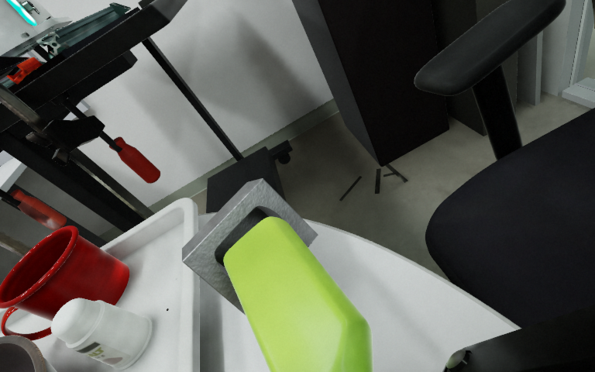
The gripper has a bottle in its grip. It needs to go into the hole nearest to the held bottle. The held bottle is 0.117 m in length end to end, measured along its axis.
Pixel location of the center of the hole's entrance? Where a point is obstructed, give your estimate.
(254, 244)

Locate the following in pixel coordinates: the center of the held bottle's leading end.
(258, 246)

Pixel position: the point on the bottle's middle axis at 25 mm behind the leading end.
(275, 274)

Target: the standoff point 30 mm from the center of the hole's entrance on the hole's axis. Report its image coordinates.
(267, 252)

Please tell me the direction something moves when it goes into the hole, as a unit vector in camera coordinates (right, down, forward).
[-0.37, 0.04, 0.93]

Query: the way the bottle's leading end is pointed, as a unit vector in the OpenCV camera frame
[-0.46, -0.44, 0.77]

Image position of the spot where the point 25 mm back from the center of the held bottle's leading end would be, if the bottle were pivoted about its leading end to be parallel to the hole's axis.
(270, 253)

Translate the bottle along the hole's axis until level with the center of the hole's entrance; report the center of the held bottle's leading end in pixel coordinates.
(255, 244)

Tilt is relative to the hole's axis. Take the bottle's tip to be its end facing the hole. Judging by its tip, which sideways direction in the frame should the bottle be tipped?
Right

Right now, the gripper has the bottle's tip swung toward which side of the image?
Left

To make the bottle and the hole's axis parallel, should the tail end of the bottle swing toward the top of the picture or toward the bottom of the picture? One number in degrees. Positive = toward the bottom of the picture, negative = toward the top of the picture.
-28

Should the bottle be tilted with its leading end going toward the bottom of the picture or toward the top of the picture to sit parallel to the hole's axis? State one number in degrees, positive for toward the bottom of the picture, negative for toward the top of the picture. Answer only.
28

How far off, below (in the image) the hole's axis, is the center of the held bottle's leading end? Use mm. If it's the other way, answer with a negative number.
-0.1
